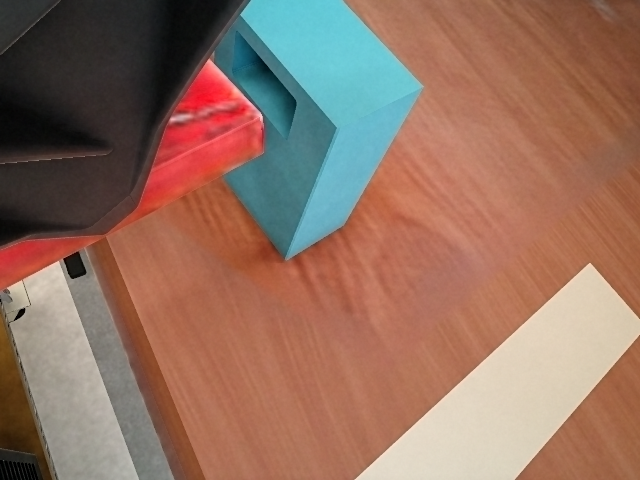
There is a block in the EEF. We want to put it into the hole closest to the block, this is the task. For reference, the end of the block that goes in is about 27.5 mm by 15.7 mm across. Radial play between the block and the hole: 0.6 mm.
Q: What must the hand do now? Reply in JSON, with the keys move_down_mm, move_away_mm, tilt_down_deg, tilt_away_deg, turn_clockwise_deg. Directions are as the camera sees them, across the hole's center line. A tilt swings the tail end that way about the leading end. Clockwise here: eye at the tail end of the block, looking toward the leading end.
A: {"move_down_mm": -1.8, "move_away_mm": -1.0, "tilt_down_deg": -2, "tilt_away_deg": -3, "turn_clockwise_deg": 8}

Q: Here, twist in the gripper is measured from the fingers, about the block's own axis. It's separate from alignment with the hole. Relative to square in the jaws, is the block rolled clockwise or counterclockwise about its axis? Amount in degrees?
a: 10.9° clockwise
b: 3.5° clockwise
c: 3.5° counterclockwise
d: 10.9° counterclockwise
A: d

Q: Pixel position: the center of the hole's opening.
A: (262, 86)

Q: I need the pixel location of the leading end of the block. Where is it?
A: (237, 104)

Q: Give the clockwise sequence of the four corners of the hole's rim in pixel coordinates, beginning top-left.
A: (235, 28), (297, 101), (287, 141), (231, 74)

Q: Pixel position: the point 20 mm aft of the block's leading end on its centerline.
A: (172, 134)

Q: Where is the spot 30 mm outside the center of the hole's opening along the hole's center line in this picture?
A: (166, 126)

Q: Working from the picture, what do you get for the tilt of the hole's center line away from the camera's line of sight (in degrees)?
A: 62.1°

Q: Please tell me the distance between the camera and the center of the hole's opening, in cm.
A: 14.3 cm

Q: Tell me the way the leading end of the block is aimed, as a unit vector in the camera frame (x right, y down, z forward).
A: [0.78, -0.50, 0.37]

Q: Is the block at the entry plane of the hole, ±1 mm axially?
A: no

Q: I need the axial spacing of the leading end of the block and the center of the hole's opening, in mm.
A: 8.9 mm

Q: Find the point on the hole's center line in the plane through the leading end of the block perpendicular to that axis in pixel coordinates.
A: (235, 97)
